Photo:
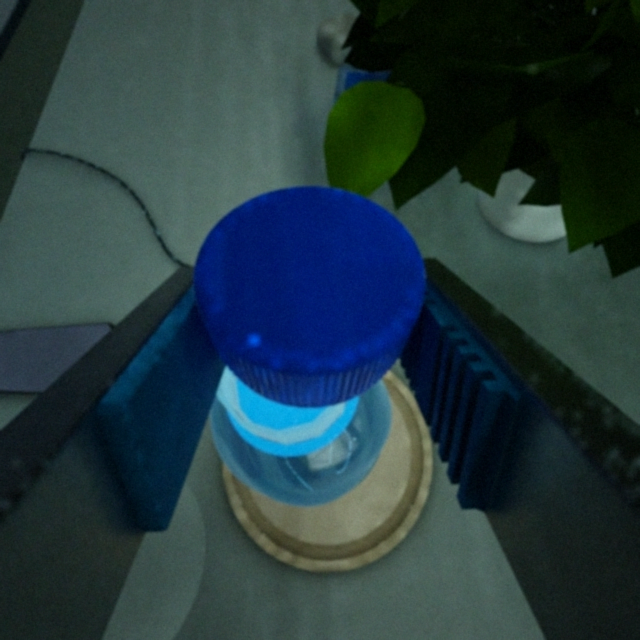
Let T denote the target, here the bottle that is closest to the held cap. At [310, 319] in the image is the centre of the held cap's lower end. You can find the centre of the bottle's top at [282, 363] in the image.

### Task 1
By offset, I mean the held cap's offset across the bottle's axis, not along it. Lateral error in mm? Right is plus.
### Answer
9.3 mm
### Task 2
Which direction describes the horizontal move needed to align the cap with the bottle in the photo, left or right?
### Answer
Left
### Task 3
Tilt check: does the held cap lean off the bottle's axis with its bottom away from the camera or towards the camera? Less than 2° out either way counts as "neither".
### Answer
Towards
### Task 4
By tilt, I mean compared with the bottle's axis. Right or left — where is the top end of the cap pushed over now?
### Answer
It is pushed over to the right.
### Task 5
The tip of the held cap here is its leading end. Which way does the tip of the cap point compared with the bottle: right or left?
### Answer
Left
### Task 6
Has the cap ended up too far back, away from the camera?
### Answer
Yes
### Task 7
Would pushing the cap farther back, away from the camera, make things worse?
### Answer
Yes
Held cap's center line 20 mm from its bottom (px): [310, 262]
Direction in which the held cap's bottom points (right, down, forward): [-0.02, 0.50, 0.87]
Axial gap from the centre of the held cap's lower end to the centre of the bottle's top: 15.4 mm
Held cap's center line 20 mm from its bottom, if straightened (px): [302, 270]
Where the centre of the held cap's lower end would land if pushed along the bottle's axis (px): [314, 344]
